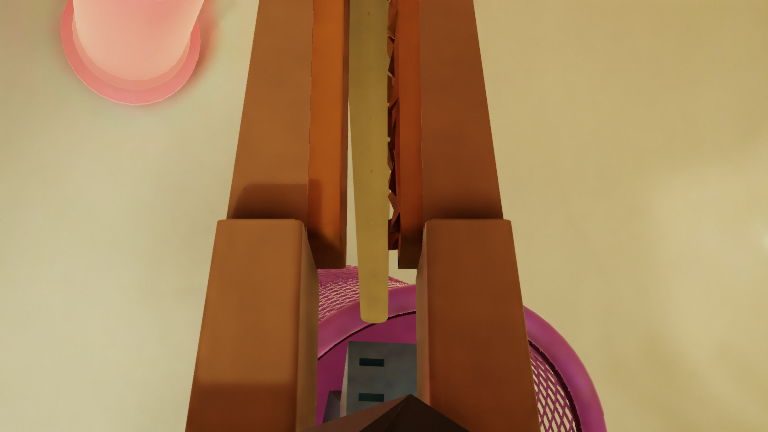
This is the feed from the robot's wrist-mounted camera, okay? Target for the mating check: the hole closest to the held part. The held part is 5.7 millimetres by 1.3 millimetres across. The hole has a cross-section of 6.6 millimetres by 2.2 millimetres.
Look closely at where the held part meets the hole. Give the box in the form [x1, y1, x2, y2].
[250, 210, 470, 430]
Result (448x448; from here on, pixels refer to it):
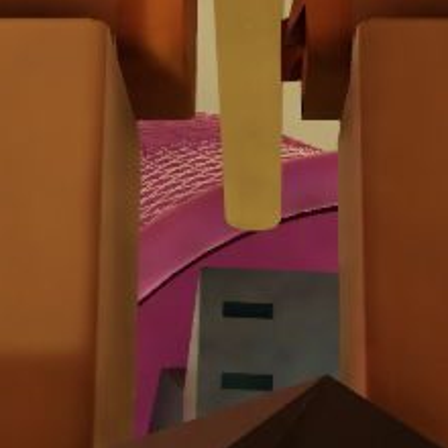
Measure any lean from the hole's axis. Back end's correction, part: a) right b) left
a
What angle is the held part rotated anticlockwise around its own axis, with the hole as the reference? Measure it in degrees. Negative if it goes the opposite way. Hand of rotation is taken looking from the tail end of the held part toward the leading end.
-1
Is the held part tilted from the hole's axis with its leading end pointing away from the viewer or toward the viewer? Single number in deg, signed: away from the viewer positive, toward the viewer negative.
4
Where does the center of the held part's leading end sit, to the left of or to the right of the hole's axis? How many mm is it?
2.8 mm left
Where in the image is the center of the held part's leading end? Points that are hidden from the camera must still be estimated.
[253, 224]
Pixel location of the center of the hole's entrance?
[247, 381]
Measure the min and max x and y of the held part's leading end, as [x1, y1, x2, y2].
[229, 218, 277, 231]
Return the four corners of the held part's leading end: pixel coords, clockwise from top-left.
[230, 218], [277, 219], [276, 231], [229, 230]
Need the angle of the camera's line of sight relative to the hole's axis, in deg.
22
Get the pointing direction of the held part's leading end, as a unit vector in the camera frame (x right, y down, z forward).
[0.00, 0.52, 0.86]
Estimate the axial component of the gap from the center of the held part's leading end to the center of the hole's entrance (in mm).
42.4
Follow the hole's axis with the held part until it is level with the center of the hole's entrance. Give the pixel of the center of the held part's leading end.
[225, 378]
